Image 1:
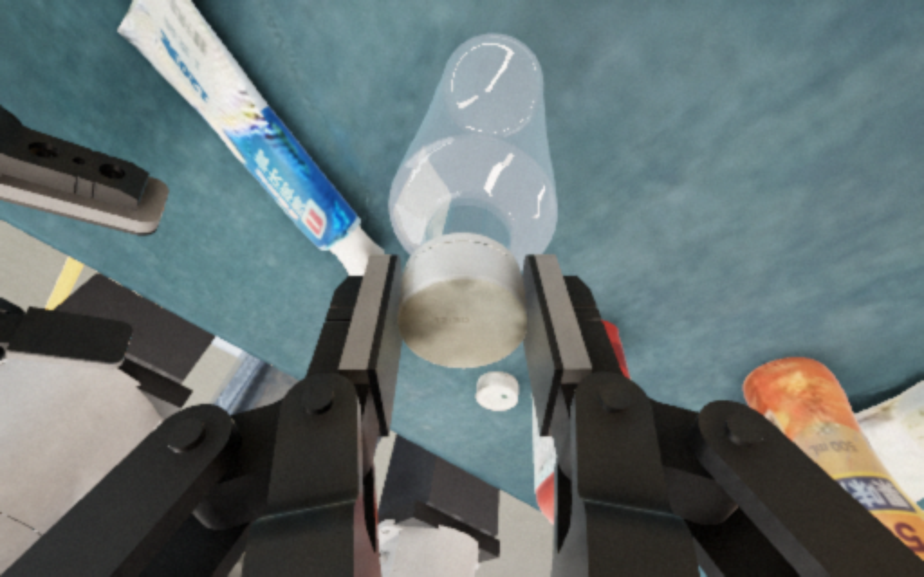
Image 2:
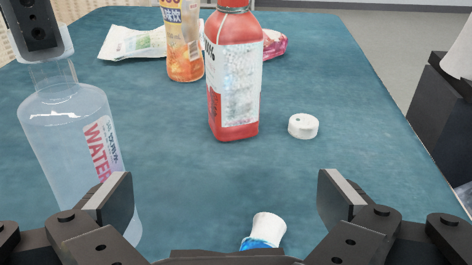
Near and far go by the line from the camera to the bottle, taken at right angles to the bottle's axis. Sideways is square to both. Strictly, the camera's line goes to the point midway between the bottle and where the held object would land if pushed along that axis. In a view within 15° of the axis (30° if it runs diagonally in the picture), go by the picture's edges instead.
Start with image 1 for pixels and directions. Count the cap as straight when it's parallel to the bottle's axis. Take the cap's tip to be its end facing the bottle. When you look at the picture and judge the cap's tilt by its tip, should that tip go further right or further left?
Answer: The tip should go further right.

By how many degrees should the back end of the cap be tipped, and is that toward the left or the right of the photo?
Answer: 6.6°, toward the left.

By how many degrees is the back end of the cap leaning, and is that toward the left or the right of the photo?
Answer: 6.6°, toward the right.
